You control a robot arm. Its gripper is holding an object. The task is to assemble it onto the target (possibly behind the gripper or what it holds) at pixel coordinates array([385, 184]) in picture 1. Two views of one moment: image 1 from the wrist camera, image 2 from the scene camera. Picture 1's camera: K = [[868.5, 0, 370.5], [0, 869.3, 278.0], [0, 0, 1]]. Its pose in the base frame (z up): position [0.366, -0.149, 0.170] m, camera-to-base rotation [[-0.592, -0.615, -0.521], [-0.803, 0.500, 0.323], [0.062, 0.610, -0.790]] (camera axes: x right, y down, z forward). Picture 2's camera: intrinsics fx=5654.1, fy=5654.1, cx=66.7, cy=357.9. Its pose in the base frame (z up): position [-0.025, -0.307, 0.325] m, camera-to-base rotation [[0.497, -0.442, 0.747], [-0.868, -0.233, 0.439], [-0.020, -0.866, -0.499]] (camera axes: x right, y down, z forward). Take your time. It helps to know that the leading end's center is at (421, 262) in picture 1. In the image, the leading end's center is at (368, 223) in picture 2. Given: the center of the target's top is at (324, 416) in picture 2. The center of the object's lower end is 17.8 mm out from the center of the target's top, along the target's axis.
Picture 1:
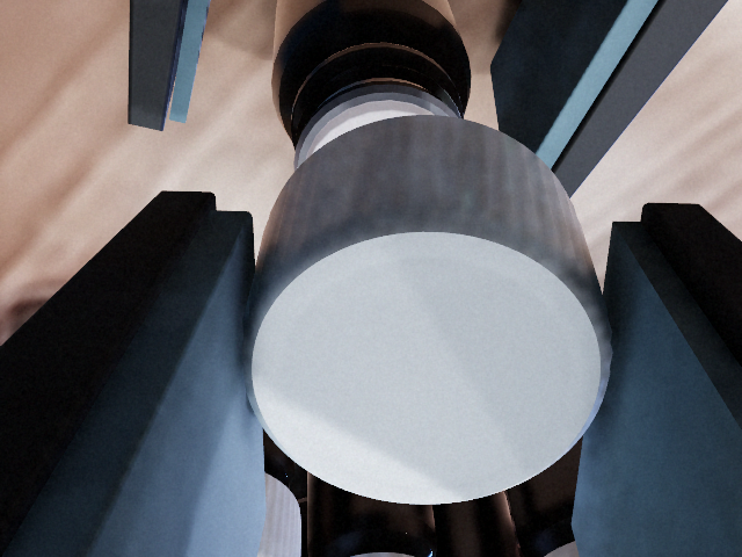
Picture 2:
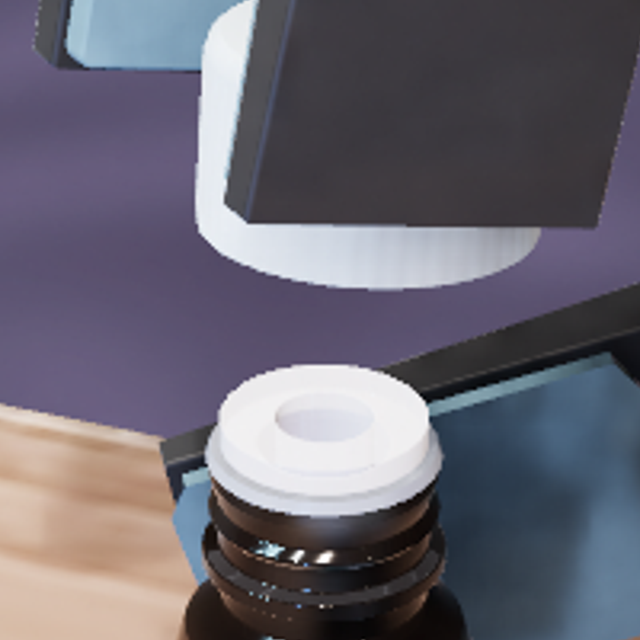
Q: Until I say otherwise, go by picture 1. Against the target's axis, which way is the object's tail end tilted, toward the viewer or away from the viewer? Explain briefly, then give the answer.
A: Leading end at (421, 262)
10 mm back along its center line: (423, 332)
If it were straight, that would be at (435, 340)
The difference has a component of 9.6 px toward the viewer
At about 9.73 px/mm, that's 9.6 / 9.73 = 1.0 mm
Its tail end leans asin(1.0 / 10) = 6° that way, so its leading end points away from the viewer
=> Toward

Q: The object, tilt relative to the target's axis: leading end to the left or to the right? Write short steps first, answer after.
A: Leading end at (421, 262)
10 mm back along its center line: (423, 332)
If it were straight, that would be at (435, 340)
The difference has a component of 10.6 px to the left
At about 13.08 px/mm, that's 10.6 / 13.08 = 0.8 mm
Its tail end leans asin(0.8 / 10) = 5° that way, so its leading end points to the right
=> Right

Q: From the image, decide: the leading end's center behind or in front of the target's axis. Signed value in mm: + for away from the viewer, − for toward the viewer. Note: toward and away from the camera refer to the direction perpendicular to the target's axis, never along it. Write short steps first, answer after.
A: Picture 1: leading end at (421, 262), target at (385, 184)
Picture 2: leading end at (368, 223), target at (324, 416)
Let g be the gap along the axis, d the offset away from picture 1's camera, and s the offset to the right in picture 1
s ≈ 2.1 mm
In picture 1 it looks 7.1 mm out along the axis: 0.53 g + 0.85 d - 0.02 s = 7.1
In picture 2 it looks 15.2 mm out along the axis: 0.86 g - 0.29 d - 0.42 s = 15.2
Solving: g = 17.8 mm, d = -2.7 mm
=> -2.7
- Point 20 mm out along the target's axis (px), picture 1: (403, 306)
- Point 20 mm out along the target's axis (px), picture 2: (325, 197)
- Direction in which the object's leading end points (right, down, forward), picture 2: [-0.02, 0.92, 0.39]
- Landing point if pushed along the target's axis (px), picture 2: (366, 417)
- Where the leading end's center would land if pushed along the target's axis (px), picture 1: (402, 159)

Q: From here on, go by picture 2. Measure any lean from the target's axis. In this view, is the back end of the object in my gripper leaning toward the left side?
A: No

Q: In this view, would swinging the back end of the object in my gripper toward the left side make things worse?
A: No
